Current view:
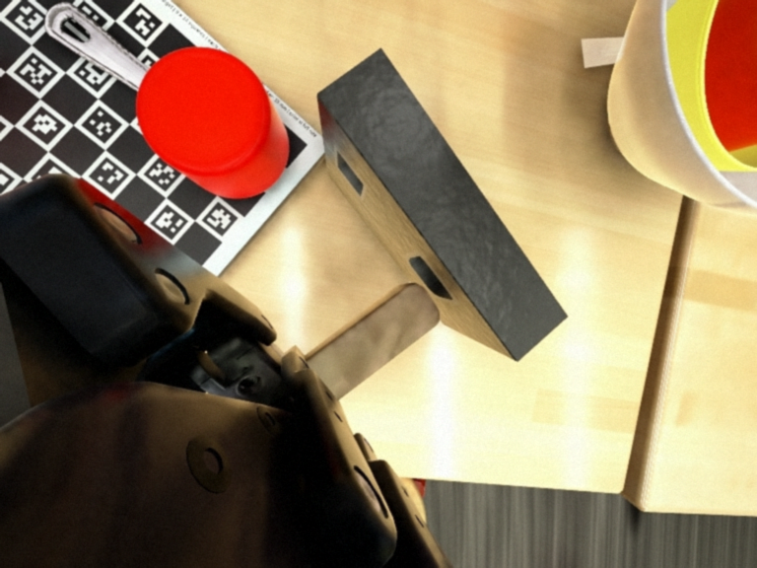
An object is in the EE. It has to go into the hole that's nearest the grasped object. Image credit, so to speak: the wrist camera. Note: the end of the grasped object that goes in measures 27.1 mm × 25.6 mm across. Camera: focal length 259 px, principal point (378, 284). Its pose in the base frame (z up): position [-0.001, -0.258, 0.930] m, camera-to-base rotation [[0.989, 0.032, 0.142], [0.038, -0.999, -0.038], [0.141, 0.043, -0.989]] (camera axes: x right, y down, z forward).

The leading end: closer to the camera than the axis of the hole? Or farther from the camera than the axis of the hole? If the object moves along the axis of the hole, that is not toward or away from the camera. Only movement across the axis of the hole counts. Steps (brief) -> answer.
Leading end at (420, 297), hole at (428, 277)
Gap along the axis ≈ 8.8 mm
Pushed straight in, it lands at (433, 287)
Its miss has a component of 2.5 px farther from the camera
Scale that way ≈ 0.45 px/mm
Offset = 2.5 / 0.45 = 5.6 mm
So: Farther

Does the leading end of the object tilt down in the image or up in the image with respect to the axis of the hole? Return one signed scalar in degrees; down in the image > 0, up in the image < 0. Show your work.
Leading end at (420, 297)
50 mm back along its center line: (346, 359)
If it were straight, that would be at (348, 358)
The difference has a component of 0.9 px up in the image
At about 2.02 px/mm, that's 0.9 / 2.02 = 0.4 mm
Its tail end leans asin(0.4 / 50) = 0° that way
So: 0

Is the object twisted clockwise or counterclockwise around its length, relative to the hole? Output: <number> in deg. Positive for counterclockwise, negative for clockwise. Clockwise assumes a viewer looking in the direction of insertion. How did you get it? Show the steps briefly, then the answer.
Across its leading end, its midline runs from (411, 283) to (430, 312)
Matched to the hole, that would run from (410, 283) to (430, 312)
So it's rolled about 2° clockwise
So: -2

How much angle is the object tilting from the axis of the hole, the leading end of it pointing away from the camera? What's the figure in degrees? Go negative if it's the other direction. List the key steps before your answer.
If it were straight, the object would be seen about 80° from end-on
It's seen about 67° from end-on
Its tail end leans 80 - 67 = 13° closer to the camera, so its leading end points farther from the camera
So: 13

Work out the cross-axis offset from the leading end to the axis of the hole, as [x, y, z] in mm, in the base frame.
[-4.5, 5.2, 4.0]

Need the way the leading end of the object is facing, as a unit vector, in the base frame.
[0.78, 0.59, -0.22]
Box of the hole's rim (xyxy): [409, 256, 452, 299]
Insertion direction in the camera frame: [0.77, -0.63, 0.08]
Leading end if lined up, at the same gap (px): (415, 288)
